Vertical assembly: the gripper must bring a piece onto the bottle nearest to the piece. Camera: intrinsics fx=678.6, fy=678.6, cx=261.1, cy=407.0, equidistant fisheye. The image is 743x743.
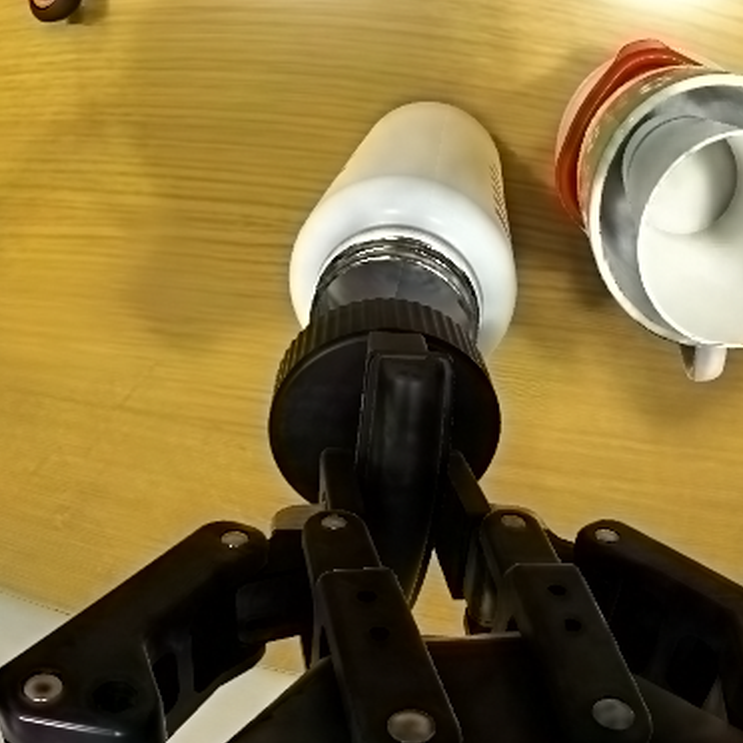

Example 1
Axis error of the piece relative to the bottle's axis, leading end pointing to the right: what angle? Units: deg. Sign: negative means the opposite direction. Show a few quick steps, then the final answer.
Leading end at (381, 396)
50 mm back along its center line: (390, 499)
If it were straight, that would be at (353, 501)
The difference has a component of 34.9 px to the right
At about 3.9 px/mm, that's 34.9 / 3.9 = 8.9 mm
Its tail end leans asin(8.9 / 50) = 10° that way, so its leading end points to the left
Answer: -10

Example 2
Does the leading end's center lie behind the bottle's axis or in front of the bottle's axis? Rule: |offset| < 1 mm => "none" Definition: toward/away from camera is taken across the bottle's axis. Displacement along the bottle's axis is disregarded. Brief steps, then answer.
Leading end at (381, 396), bottle at (390, 334)
Gap along the axis ≈ 28.7 mm
Pushed straight on, it lands at (393, 351)
Its miss has a component of 16.1 px away from the viewer
Scale that way ≈ 2.51 px/mm
Offset = 16.1 / 2.51 = 6.4 mm
Answer: Behind

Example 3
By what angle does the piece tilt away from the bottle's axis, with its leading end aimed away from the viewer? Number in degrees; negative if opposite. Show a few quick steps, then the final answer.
Leading end at (381, 396)
50 mm back along its center line: (390, 499)
If it were straight, that would be at (353, 501)
The difference has a component of 10.1 px toward the viewer
At about 2.89 px/mm, that's 10.1 / 2.89 = 3.5 mm
Its tail end leans asin(3.5 / 50) = 4° that way, so its leading end points away from the viewer
Answer: 4

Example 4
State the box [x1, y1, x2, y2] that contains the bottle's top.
[308, 255, 474, 404]

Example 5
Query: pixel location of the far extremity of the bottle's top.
(372, 402)

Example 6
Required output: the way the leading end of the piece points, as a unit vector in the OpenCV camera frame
[0.10, -0.54, 0.84]
